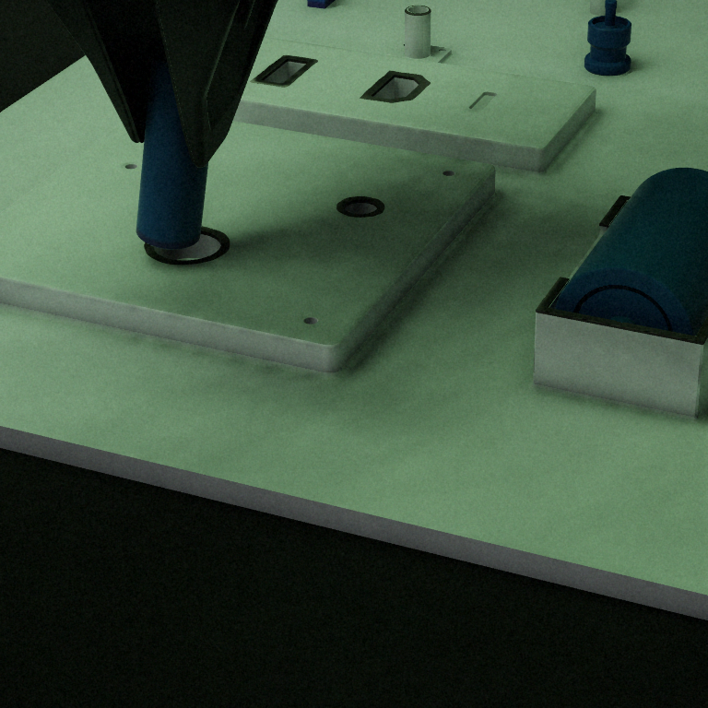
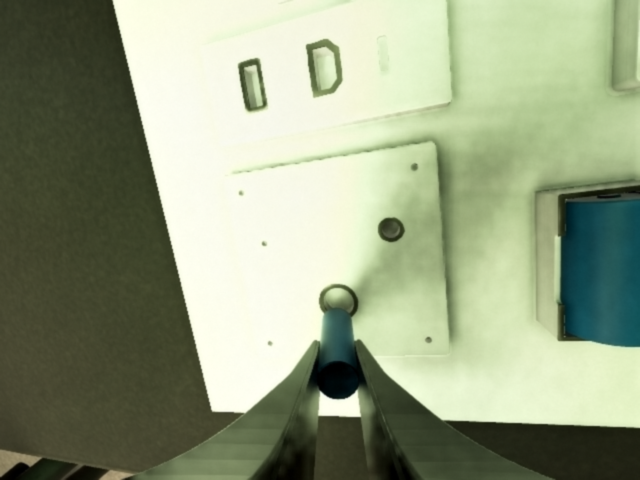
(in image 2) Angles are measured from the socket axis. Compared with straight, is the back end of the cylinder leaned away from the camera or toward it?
Toward the camera
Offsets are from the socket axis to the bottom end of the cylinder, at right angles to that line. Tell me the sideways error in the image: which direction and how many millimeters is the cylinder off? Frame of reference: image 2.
Right, 2.3 mm
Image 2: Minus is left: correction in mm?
-2.3 mm
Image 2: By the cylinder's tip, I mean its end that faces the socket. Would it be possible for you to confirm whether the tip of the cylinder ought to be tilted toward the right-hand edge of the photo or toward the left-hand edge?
It ought to be tilted toward the right-hand edge.
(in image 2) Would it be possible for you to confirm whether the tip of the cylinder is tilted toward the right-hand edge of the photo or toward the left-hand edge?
It is tilted toward the left-hand edge.
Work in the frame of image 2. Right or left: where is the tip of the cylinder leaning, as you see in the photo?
left
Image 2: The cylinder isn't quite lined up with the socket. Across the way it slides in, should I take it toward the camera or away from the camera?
toward
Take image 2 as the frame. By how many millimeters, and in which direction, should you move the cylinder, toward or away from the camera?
7.5 mm toward the camera
